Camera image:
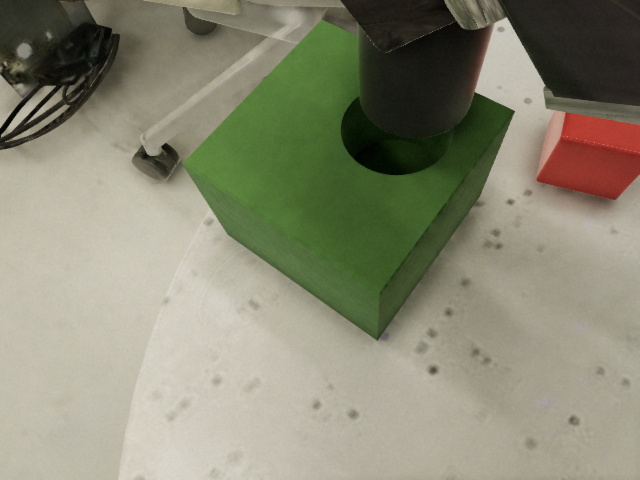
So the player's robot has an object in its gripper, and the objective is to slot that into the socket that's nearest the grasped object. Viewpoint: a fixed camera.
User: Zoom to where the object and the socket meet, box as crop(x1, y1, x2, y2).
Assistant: crop(320, 0, 560, 240)
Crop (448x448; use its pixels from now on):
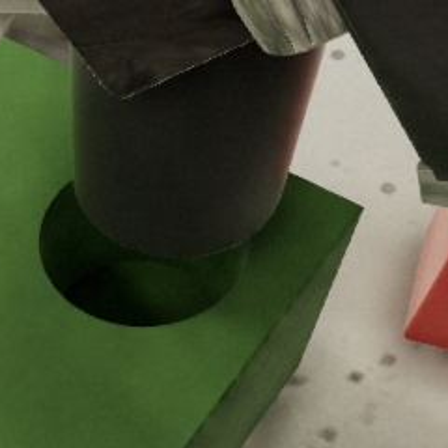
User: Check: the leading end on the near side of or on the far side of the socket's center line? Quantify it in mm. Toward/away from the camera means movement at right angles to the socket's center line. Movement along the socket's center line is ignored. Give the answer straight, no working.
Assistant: Far side, 6.4 mm
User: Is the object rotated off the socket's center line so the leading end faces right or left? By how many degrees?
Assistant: Left, 1°
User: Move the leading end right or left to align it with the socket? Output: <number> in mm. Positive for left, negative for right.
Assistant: 4.3
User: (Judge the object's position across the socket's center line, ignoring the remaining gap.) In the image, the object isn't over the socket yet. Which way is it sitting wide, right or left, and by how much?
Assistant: Right, 4.3 mm
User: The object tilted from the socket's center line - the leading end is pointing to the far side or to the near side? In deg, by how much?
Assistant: Near side, 2°
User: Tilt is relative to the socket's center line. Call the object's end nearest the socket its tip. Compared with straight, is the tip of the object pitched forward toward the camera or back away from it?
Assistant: The tip is pitched forward toward the camera.
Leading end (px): [176, 179]
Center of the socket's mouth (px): [142, 237]
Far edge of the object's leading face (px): [183, 103]
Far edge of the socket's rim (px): [151, 156]
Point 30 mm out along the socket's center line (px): [153, 91]
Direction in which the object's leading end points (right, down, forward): [0.08, 0.44, 0.90]
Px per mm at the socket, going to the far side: 5.2
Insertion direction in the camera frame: [0.10, 0.41, 0.91]
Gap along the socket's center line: 6.5 mm
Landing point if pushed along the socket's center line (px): [173, 206]
